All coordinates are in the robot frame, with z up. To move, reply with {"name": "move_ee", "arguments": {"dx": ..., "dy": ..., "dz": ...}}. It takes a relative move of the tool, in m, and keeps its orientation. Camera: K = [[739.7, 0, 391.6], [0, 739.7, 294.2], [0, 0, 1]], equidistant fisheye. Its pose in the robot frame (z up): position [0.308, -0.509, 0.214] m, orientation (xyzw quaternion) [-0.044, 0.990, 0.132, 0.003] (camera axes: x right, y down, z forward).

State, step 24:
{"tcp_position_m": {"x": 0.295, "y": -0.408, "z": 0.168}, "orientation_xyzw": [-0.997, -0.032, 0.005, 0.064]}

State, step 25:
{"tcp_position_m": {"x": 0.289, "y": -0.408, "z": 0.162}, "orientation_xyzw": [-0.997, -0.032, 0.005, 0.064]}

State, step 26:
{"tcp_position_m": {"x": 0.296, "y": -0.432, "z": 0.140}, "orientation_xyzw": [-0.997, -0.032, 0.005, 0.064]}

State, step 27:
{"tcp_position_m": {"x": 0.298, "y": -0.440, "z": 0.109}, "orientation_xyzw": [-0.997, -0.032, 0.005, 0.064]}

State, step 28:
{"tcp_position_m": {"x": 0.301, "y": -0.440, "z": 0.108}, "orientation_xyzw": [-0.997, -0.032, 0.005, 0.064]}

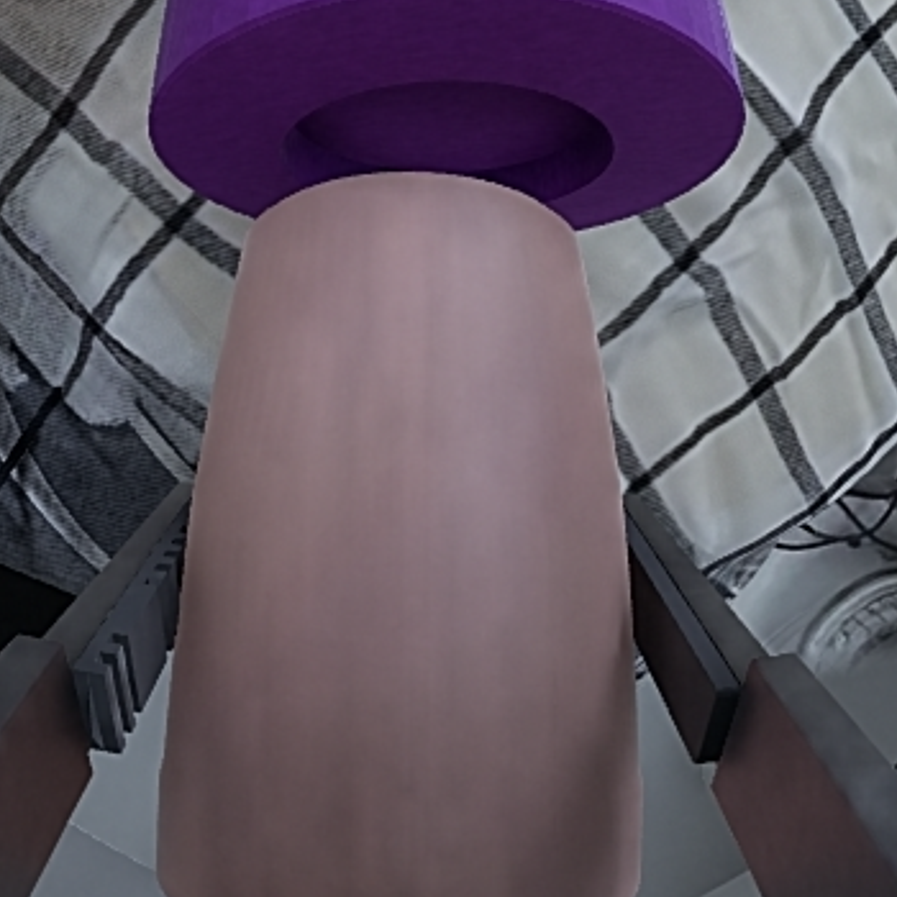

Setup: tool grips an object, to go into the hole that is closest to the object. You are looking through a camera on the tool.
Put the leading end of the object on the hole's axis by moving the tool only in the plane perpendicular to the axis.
{"name": "move_ee", "arguments": {"dx": -0.007, "dy": 0.001, "dz": -0.003}}

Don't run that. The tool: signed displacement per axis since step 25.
{"x": 0.012, "y": -0.032, "z": -0.054}

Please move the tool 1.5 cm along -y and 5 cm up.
{"name": "move_ee", "arguments": {"dx": 0.000, "dy": -0.015, "dz": 0.050}}
